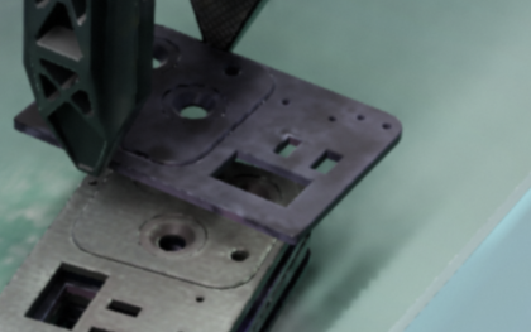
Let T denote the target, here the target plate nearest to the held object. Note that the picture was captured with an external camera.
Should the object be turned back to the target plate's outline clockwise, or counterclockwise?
counterclockwise
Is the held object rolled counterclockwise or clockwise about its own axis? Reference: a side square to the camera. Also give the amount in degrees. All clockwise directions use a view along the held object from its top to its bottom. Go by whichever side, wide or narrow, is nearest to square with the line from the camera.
32 degrees clockwise
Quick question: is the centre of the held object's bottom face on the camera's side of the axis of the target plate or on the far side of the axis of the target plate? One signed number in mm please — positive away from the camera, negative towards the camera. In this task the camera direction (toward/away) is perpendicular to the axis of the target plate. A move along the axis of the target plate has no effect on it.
14.8
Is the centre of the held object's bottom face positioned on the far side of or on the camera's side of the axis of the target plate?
Far side
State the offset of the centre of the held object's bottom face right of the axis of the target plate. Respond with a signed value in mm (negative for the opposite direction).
4.6
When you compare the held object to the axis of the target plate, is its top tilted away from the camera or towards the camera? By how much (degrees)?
1 degree away
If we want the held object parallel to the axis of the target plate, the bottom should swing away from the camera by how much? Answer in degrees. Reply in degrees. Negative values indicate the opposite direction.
1
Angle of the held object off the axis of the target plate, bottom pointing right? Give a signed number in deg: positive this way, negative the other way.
-1
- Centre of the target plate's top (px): [190, 211]
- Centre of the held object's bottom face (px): [211, 128]
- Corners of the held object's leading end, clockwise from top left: [10, 127], [135, 22], [411, 129], [295, 246]
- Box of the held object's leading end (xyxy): [10, 22, 411, 246]
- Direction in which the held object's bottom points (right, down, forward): [-0.01, 0.79, 0.62]
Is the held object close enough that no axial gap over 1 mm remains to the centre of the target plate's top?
No
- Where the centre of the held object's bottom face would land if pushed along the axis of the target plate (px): [211, 170]
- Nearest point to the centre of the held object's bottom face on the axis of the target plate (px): [190, 170]
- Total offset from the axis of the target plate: 15.5 mm
